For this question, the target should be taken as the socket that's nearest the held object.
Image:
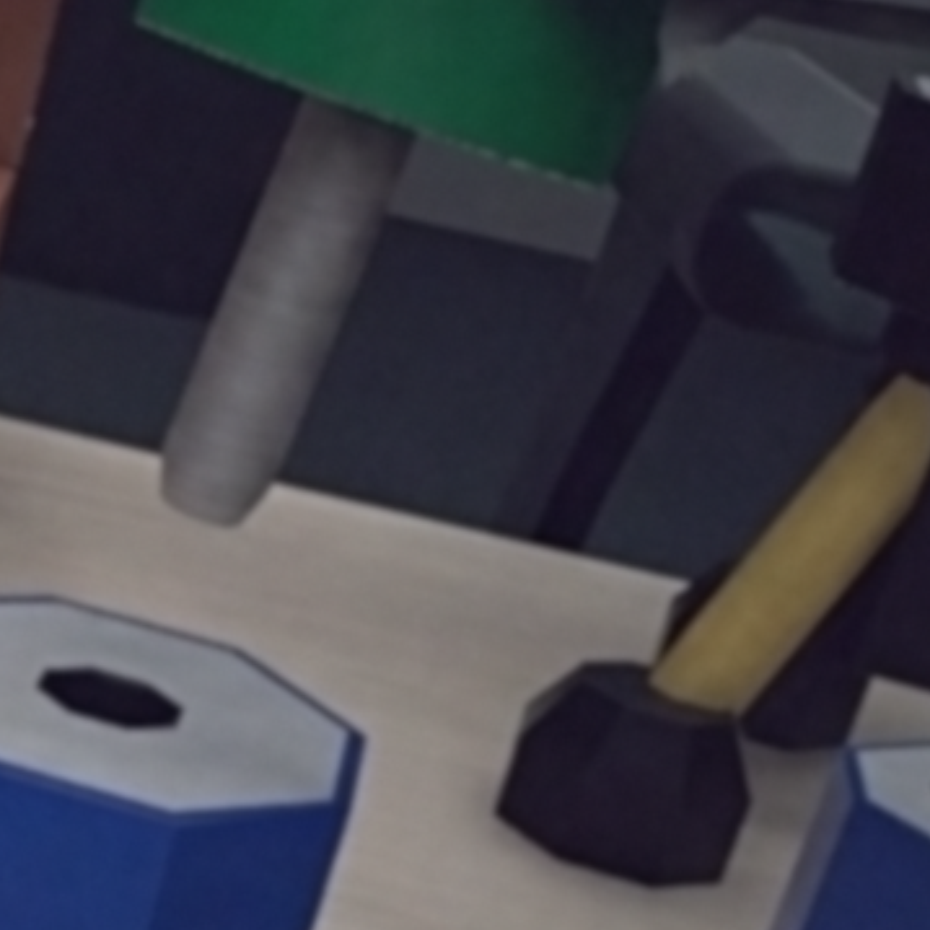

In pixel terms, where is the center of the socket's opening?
(110, 697)
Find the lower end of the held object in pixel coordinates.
(198, 512)
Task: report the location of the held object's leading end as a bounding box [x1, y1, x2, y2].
[152, 493, 244, 532]
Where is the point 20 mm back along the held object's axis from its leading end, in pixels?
(317, 224)
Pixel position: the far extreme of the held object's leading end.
(199, 503)
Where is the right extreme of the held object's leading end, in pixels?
(244, 530)
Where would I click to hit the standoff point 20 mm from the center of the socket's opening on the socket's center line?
(183, 431)
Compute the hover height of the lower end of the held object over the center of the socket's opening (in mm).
16.6 mm
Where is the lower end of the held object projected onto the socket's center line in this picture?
(170, 477)
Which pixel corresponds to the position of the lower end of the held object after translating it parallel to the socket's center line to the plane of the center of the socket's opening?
(135, 738)
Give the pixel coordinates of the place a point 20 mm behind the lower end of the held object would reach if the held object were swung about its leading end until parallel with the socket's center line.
(280, 217)
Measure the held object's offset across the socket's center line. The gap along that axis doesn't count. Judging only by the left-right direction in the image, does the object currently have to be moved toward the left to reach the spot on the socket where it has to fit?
Yes
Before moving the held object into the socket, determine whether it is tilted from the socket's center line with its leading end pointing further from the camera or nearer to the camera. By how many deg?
Nearer, 6 degrees
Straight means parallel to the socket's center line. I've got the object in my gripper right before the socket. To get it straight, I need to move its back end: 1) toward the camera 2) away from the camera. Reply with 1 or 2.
1
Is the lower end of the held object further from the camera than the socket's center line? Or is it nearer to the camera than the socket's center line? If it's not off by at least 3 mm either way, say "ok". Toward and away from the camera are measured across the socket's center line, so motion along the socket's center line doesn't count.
Nearer
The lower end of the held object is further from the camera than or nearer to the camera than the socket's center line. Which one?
Nearer
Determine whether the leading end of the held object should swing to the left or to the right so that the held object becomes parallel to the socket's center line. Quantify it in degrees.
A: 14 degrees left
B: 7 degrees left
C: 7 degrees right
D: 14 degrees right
C
